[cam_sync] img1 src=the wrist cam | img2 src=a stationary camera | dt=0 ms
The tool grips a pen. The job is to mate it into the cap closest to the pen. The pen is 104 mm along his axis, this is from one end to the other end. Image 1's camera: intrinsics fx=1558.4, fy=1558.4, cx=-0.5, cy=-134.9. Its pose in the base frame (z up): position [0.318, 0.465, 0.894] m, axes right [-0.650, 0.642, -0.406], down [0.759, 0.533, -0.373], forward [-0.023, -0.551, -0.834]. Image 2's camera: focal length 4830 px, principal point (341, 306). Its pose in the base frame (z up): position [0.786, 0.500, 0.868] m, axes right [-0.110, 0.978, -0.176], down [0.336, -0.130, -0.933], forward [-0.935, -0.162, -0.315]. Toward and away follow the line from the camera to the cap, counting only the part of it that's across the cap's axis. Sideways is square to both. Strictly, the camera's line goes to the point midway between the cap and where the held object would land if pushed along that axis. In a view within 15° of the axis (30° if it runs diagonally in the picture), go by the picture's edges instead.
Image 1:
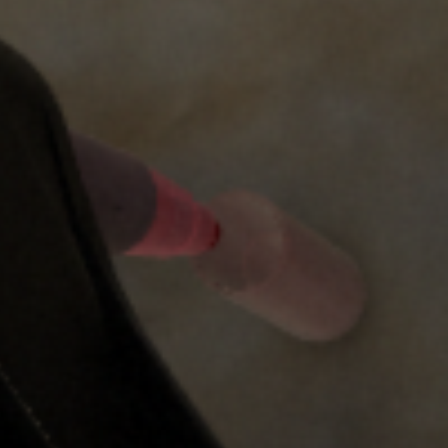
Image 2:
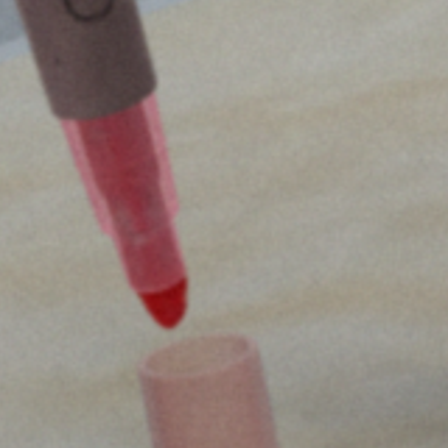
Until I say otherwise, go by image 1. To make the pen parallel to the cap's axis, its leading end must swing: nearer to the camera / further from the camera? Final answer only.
further
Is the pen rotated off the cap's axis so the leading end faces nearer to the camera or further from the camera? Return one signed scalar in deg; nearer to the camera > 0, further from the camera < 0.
4
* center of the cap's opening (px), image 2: (197, 355)
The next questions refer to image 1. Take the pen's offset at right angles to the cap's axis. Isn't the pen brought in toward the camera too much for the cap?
No
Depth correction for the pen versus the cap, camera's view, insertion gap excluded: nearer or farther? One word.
nearer
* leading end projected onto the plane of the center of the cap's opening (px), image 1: (220, 240)
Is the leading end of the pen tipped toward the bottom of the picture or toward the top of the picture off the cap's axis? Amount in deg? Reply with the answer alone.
up, 6°
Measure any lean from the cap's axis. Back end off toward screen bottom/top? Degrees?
Toward screen bottom, 6°
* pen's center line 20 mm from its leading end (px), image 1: (136, 211)
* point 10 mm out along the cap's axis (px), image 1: (212, 227)
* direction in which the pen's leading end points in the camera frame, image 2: [0.24, 0.88, 0.41]
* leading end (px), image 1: (211, 235)
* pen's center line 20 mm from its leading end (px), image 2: (121, 152)
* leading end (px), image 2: (172, 327)
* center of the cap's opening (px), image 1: (237, 242)
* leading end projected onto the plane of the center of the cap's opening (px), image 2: (179, 361)
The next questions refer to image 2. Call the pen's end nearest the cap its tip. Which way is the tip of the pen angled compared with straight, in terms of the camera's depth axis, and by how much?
Away from the camera, 6°
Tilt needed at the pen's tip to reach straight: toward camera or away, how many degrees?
Toward, 6°
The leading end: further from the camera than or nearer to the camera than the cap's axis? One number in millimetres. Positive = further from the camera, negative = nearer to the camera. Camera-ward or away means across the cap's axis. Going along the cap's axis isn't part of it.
-1
